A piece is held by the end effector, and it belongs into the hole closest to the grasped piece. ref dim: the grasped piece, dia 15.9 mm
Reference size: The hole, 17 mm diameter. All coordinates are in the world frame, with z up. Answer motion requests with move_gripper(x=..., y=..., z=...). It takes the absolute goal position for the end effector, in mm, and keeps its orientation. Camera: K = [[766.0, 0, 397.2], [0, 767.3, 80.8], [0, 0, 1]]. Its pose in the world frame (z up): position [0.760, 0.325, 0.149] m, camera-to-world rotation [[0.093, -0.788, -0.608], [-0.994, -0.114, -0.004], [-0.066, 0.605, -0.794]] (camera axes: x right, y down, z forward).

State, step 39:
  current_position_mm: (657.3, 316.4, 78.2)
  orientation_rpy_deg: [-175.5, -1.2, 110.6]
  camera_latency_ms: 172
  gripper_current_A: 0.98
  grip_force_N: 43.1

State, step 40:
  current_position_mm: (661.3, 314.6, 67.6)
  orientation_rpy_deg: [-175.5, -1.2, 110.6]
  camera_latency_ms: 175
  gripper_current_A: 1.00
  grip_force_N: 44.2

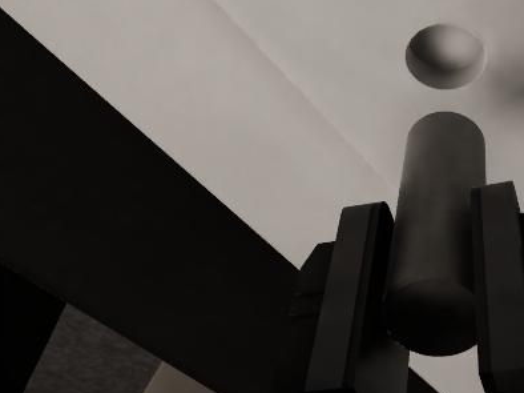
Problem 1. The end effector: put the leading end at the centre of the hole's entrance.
move_gripper(x=670.3, y=316.0, z=50.1)

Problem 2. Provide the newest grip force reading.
44.2 N

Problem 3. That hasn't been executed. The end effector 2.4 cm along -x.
move_gripper(x=637.3, y=314.6, z=67.6)
